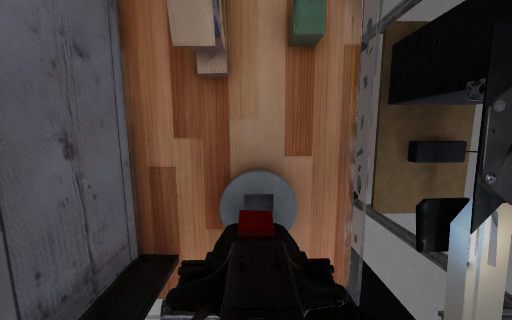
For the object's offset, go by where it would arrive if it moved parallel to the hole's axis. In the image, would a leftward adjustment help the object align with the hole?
No

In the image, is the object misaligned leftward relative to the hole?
Yes

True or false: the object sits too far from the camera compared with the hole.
True

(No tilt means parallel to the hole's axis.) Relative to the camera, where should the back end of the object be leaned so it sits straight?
Toward the camera

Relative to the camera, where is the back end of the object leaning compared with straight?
Away from the camera

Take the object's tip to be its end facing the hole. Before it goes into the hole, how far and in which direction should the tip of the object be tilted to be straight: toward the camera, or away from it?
18° away from the camera
